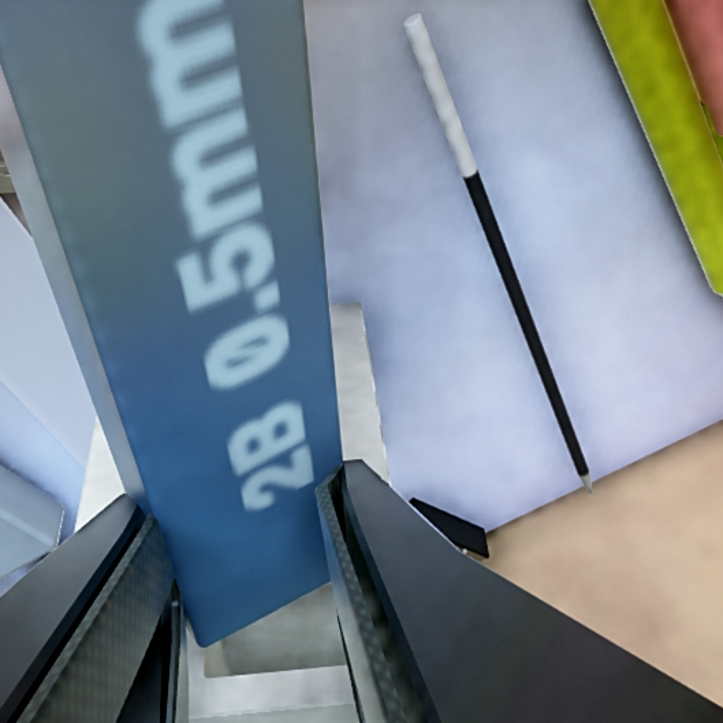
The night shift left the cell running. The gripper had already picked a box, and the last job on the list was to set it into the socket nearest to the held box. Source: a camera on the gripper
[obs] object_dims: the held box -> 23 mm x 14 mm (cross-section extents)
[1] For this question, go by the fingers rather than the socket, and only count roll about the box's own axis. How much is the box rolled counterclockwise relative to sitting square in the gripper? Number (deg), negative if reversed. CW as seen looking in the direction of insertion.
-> +26.8

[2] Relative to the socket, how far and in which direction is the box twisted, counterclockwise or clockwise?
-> It's twisted 27.9° counterclockwise.
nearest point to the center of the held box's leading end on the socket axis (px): (271, 568)
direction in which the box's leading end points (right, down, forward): [0.10, 0.67, 0.73]

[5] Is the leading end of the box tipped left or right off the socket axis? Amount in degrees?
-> left, 0.5 degrees
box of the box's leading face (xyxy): [157, 510, 355, 653]
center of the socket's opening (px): (284, 628)

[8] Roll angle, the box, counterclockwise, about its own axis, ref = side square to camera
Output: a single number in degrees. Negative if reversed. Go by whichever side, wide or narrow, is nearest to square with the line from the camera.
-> +18.5
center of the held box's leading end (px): (255, 577)

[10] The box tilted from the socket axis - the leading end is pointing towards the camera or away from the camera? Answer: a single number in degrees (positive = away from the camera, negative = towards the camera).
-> -0.3

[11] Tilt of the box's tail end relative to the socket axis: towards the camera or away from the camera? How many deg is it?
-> away, 0.3 degrees

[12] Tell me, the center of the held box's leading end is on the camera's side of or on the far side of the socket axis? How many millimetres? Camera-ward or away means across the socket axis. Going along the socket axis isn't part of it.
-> camera's side, 0.9 mm
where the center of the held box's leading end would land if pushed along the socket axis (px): (269, 637)
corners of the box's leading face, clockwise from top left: (157, 582), (302, 510), (355, 572), (201, 653)
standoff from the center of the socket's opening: 14.2 mm
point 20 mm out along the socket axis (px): (265, 540)
